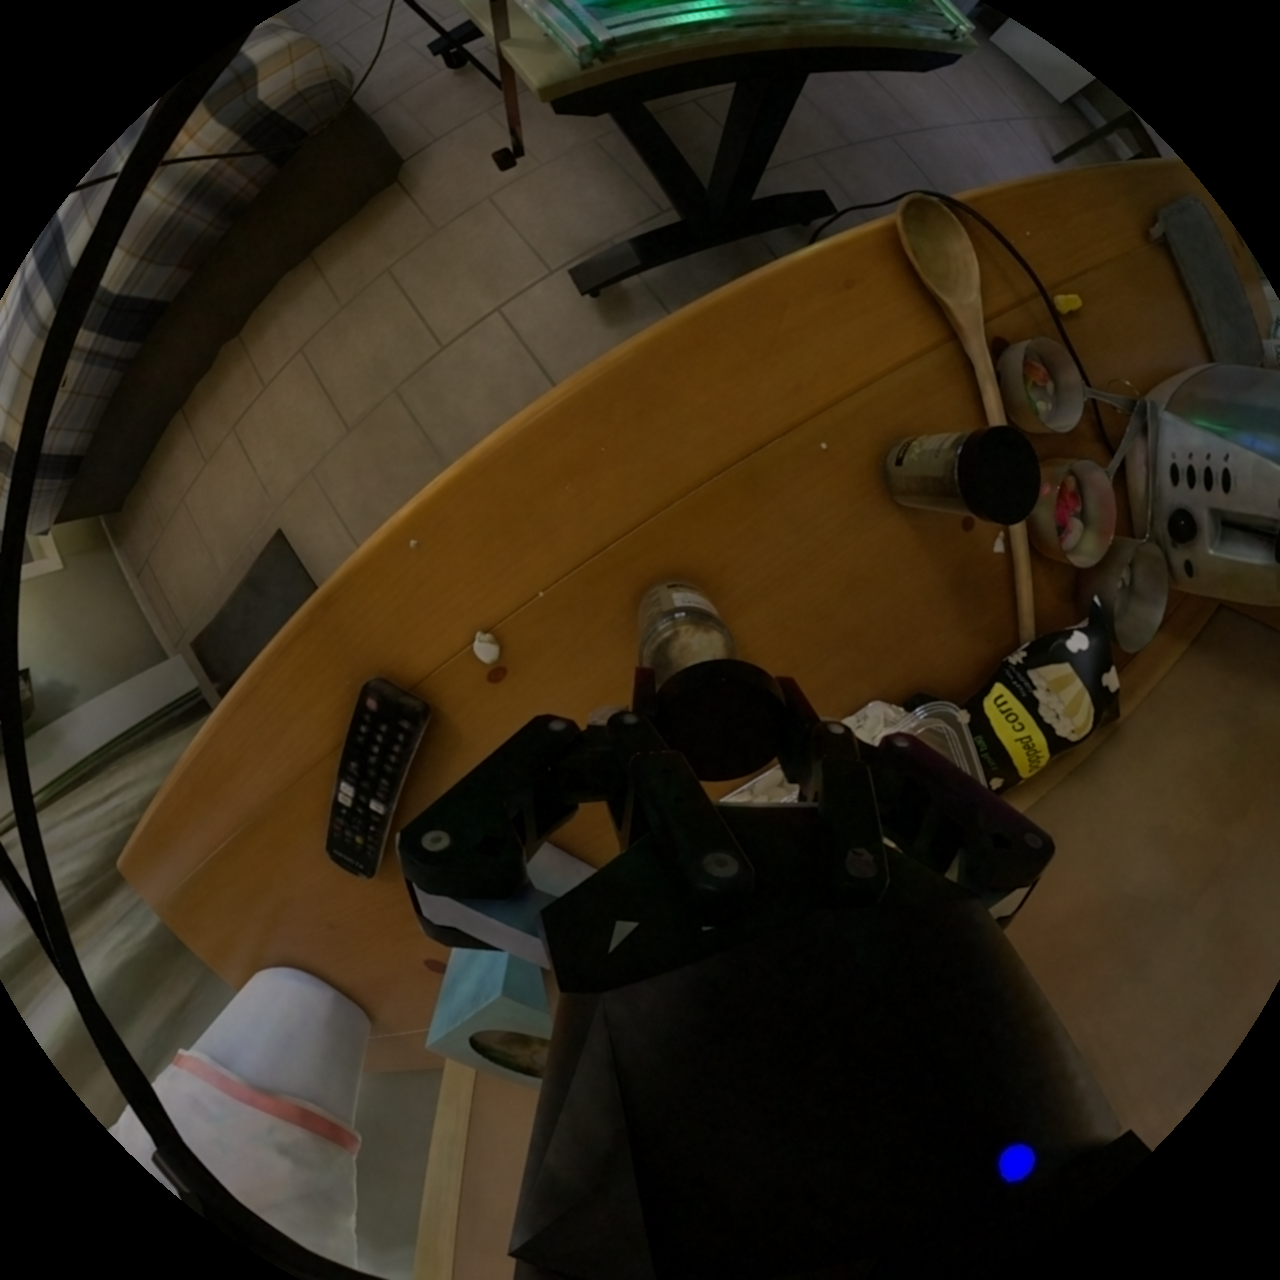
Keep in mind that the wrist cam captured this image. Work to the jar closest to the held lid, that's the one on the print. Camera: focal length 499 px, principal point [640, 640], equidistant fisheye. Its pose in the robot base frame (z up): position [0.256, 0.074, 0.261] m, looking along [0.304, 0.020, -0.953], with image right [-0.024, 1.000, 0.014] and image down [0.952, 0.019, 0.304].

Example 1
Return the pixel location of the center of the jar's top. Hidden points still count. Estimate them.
[691, 671]
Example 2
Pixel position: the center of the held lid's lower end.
[718, 713]
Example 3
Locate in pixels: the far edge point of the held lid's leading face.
[733, 757]
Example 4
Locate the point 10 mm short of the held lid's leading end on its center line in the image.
[721, 735]
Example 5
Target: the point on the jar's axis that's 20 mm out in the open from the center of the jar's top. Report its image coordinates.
[697, 692]
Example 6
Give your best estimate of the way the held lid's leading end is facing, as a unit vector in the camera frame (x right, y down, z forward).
[0.03, -0.54, 0.84]
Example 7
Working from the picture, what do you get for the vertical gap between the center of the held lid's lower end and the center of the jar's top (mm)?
30.7 mm
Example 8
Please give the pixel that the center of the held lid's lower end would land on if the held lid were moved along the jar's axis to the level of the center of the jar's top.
[705, 677]
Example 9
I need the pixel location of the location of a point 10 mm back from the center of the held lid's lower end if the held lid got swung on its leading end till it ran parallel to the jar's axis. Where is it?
[723, 728]
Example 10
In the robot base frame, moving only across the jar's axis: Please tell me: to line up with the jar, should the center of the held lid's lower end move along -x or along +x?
-x
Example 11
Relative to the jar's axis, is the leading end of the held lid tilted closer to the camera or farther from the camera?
Closer
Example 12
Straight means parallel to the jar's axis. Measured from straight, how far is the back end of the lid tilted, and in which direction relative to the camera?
13.3°, away from the camera
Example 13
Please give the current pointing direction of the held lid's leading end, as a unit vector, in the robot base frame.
[-0.26, 0.04, -0.97]
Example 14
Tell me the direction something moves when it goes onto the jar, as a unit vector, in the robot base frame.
[0.00, 0.00, -1.00]
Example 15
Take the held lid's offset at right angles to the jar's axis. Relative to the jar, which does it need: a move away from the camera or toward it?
toward
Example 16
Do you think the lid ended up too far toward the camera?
No
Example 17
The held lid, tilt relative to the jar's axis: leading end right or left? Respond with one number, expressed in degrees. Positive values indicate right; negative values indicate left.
7.2
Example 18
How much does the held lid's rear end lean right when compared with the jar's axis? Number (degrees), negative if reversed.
-7.2
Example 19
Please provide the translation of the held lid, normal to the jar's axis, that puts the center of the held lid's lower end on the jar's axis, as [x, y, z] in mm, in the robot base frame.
[-2.6, -5.5, 0.0]
